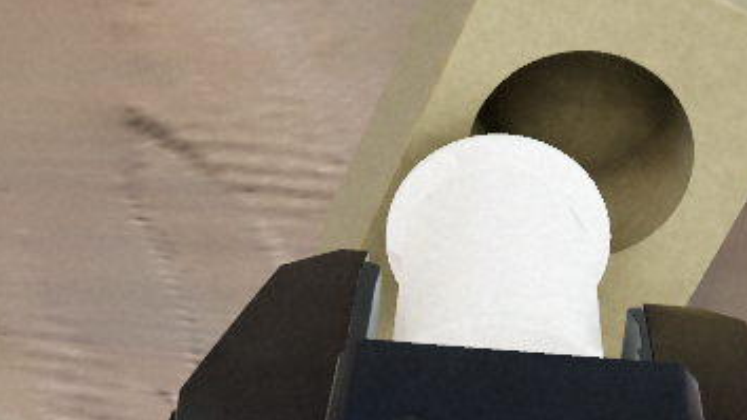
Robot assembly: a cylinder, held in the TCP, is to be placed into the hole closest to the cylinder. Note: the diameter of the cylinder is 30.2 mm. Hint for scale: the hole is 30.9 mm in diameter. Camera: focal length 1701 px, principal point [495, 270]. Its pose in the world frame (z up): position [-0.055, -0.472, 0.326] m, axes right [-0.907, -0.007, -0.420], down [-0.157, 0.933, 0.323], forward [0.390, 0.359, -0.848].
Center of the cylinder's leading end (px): [498, 235]
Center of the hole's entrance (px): [580, 158]
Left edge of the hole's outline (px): [466, 166]
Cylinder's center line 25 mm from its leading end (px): [497, 327]
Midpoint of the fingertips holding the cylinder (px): [498, 357]
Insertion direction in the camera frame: [-0.01, -0.47, 0.88]
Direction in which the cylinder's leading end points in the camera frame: [0.00, -0.47, 0.88]
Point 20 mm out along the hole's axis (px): [588, 223]
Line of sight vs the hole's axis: 24°
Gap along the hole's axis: 4.3 mm
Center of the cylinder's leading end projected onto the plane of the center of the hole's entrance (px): [497, 221]

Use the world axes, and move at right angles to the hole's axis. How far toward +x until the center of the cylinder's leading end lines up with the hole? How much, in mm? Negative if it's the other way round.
-10.5

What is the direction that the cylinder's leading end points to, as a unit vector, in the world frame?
[0.41, -0.12, -0.90]

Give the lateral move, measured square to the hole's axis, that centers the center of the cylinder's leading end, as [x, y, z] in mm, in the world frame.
[-10.5, -9.6, -3.7]

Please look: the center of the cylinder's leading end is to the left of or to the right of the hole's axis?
Left

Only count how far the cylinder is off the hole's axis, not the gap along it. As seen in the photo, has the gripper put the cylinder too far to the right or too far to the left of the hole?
It has put it too far to the left.

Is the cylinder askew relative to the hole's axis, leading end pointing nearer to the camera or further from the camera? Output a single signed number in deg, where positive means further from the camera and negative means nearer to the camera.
0

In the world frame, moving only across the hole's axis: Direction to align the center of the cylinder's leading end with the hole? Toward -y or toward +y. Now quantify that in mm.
-y, 9.6 mm

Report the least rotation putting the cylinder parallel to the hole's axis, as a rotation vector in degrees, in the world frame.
[0, -1, 0]

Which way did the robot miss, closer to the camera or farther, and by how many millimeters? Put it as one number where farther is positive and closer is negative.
+8.7 mm

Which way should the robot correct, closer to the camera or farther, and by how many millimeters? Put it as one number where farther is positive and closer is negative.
-8.7 mm
